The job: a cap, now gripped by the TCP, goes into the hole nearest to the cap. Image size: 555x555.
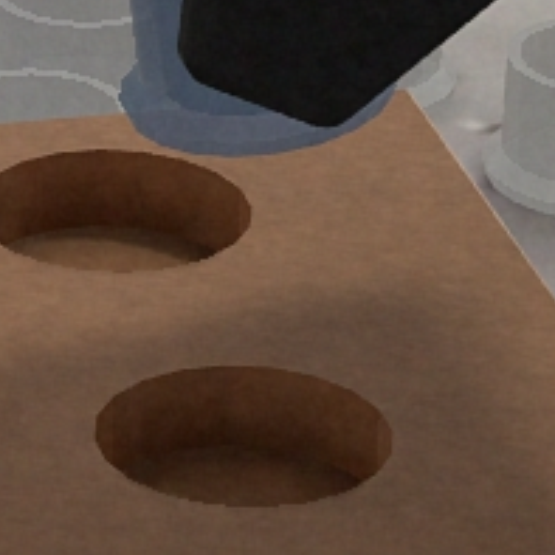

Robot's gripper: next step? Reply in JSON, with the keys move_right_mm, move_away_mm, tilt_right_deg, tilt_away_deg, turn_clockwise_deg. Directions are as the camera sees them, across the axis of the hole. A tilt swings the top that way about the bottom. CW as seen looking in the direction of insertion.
{"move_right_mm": -0.2, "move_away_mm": -1.7, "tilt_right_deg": 8, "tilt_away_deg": 1, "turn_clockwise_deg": 0}
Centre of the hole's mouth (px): (243, 434)
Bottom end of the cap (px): (260, 95)
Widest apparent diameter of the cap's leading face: 278 px
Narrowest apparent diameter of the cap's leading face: 120 px
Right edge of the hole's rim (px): (394, 441)
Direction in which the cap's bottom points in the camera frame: [0.10, 0.86, 0.50]
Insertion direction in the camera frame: [-0.04, 0.87, 0.49]
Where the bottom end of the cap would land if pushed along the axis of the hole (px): (247, 425)
